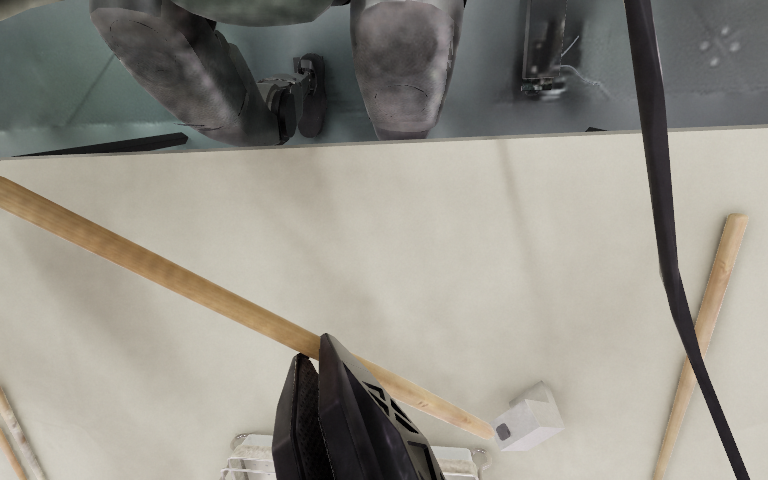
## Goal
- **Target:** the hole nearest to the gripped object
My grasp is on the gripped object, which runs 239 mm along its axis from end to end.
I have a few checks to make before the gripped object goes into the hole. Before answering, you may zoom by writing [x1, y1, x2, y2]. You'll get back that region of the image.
[430, 380, 530, 480]
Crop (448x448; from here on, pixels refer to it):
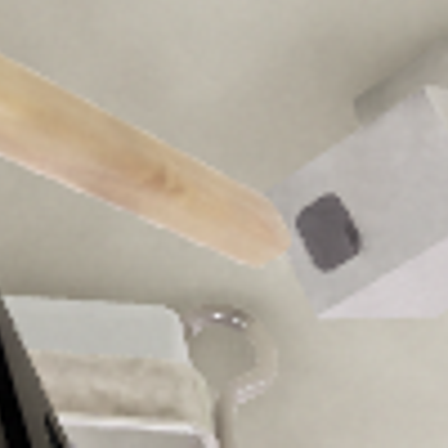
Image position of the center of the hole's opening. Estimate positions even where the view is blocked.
[327, 232]
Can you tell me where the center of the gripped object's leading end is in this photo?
[263, 234]
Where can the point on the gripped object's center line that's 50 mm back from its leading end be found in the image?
[108, 158]
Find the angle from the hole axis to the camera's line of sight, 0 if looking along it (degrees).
29°
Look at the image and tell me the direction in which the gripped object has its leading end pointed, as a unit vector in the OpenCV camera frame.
[0.54, 0.52, 0.67]
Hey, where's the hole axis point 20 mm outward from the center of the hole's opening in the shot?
[250, 229]
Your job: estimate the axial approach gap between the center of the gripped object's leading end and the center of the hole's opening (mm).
18 mm
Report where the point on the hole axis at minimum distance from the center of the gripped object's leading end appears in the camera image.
[258, 229]
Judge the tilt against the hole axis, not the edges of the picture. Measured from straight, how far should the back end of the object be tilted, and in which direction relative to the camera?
12°, away from the camera
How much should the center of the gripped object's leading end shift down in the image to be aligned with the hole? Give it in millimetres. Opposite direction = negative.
-1
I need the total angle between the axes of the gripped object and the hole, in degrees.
14°
